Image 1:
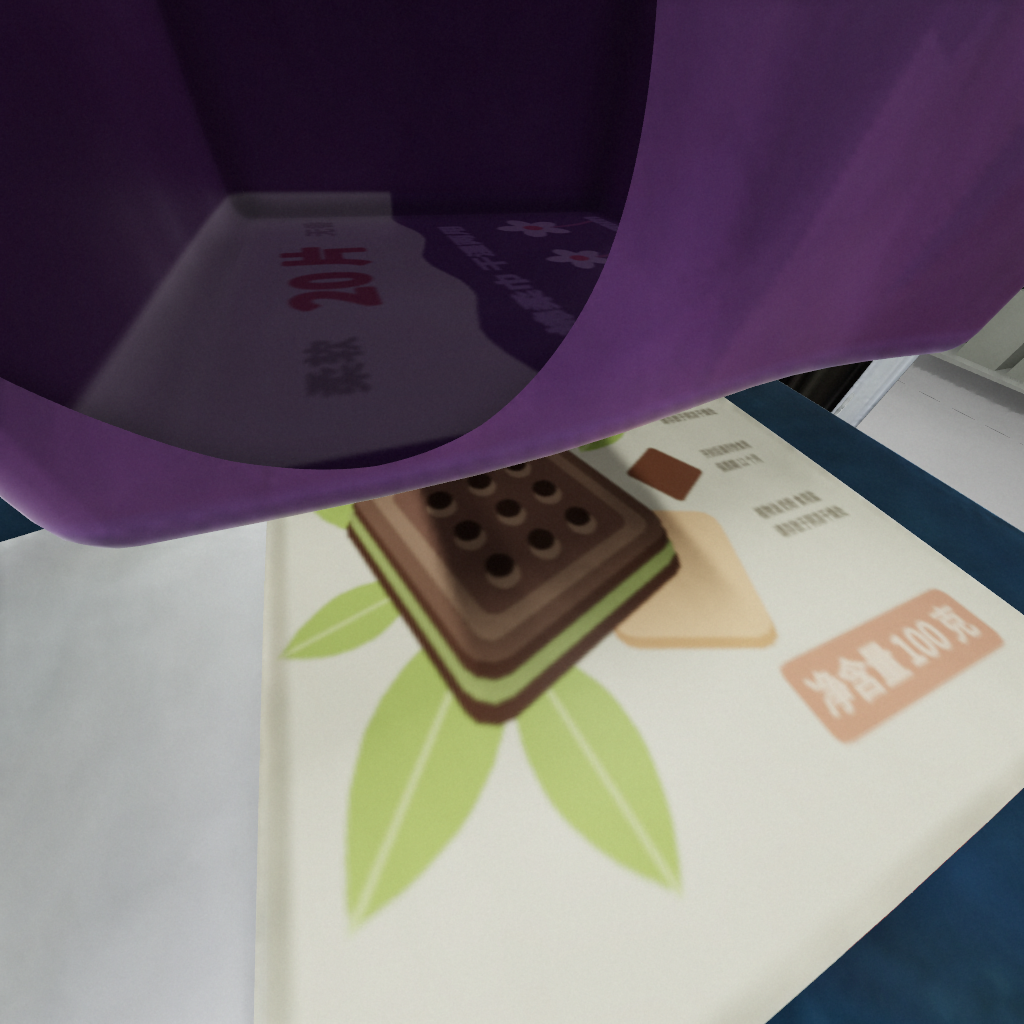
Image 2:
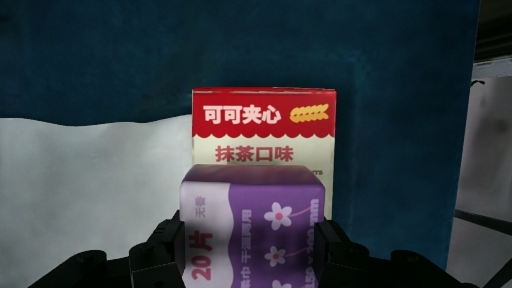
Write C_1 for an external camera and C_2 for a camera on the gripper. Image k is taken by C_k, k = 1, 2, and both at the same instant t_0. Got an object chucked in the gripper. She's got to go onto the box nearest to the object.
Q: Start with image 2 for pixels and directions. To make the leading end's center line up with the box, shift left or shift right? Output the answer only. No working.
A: Right

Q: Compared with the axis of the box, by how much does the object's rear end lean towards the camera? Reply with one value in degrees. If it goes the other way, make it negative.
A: +1

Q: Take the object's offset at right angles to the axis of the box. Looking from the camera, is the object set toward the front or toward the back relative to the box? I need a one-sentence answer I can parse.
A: It is set toward the back.

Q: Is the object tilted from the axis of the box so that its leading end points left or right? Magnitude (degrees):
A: 1 deg right

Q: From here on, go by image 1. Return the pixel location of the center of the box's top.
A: (537, 422)

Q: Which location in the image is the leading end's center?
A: (506, 271)

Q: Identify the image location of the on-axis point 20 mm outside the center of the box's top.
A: (551, 321)

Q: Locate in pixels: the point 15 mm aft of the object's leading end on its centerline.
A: (511, 99)

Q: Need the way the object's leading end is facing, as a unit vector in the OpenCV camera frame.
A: [-0.05, 0.68, 0.73]

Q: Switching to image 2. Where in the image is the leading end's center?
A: (247, 225)

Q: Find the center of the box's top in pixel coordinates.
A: (263, 197)

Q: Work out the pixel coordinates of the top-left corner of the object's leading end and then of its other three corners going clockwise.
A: (189, 163), (307, 165), (302, 282), (191, 282)

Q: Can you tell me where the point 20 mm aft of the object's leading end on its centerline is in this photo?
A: (247, 240)

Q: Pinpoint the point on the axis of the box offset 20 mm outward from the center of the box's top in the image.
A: (265, 208)

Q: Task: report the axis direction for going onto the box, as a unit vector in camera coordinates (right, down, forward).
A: [-0.05, -0.15, 0.99]

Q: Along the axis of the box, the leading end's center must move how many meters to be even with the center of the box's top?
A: 0.0296 m

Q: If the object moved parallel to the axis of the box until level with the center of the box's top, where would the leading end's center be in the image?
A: (247, 207)

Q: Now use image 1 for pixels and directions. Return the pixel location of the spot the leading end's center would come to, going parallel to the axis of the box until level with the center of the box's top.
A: (496, 453)
